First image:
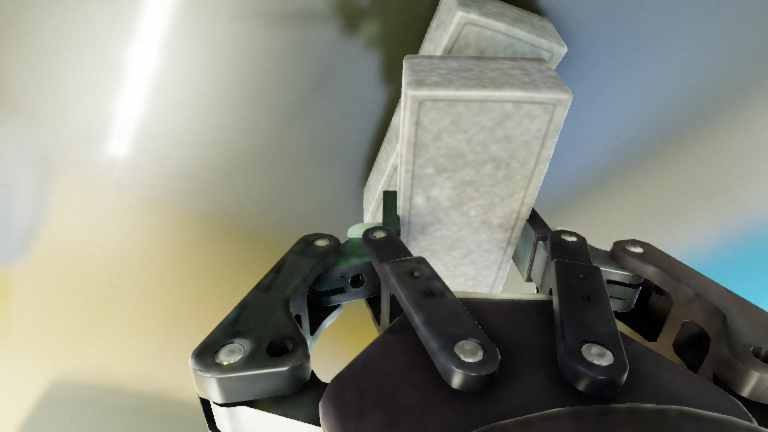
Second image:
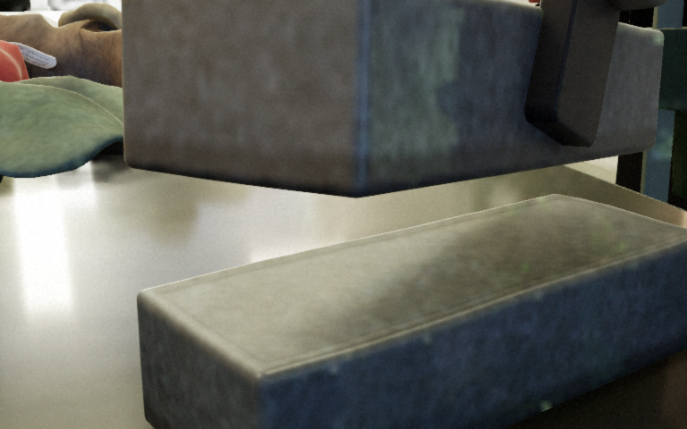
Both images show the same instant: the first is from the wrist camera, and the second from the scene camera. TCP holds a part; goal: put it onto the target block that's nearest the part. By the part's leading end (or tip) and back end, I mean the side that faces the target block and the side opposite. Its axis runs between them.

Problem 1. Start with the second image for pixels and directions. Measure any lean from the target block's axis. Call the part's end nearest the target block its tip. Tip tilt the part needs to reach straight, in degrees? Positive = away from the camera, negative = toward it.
+6°

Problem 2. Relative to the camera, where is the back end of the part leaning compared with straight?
Away from the camera

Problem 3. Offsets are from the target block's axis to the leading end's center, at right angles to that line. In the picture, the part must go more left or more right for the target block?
More right

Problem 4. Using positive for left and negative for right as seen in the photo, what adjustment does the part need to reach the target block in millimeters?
-2.2 mm

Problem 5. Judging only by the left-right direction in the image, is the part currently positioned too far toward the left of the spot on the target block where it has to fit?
Yes

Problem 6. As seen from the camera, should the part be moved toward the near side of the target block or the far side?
far

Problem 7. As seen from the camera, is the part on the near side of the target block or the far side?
near
